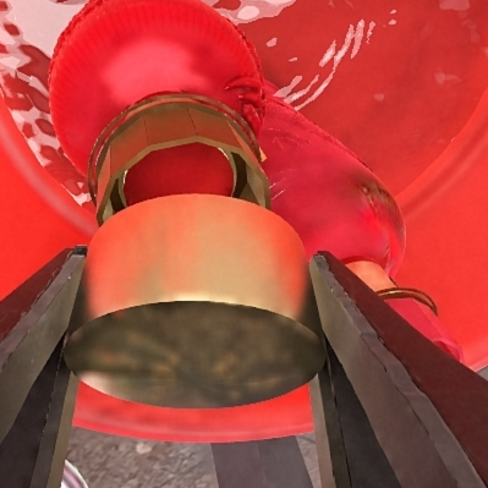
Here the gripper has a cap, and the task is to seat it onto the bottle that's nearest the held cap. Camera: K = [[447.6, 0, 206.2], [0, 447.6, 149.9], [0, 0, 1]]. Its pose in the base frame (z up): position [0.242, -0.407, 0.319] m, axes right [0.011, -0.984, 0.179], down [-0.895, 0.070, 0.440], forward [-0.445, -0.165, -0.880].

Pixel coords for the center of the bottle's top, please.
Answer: [188, 217]

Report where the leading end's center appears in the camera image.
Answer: [197, 263]

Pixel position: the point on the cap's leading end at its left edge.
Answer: [93, 270]

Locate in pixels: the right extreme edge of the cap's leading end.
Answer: [305, 255]

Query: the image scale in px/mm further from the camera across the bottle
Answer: 3.5

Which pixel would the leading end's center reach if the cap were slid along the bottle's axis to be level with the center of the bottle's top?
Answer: [190, 235]

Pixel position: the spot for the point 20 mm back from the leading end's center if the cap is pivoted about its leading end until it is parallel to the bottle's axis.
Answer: [214, 335]

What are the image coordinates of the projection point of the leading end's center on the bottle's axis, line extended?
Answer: [194, 244]

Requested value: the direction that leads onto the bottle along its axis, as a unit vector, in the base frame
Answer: [0.00, 0.00, -1.00]

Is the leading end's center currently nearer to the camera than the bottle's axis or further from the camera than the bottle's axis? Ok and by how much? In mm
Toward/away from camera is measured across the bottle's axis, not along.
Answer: Further, 5.3 mm

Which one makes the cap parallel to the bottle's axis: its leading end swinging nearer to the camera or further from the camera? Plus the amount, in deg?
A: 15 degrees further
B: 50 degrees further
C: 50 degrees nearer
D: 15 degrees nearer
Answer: A

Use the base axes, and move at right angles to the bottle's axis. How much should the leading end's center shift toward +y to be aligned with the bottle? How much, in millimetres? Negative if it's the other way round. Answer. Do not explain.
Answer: +0.5

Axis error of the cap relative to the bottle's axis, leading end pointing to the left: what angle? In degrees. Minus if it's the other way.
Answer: -13

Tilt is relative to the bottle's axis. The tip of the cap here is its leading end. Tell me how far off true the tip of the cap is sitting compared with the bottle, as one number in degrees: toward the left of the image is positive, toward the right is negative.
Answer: -13°

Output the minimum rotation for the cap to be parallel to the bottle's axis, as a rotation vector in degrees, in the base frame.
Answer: [10, 17, 0]

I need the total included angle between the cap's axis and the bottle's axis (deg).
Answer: 19 degrees
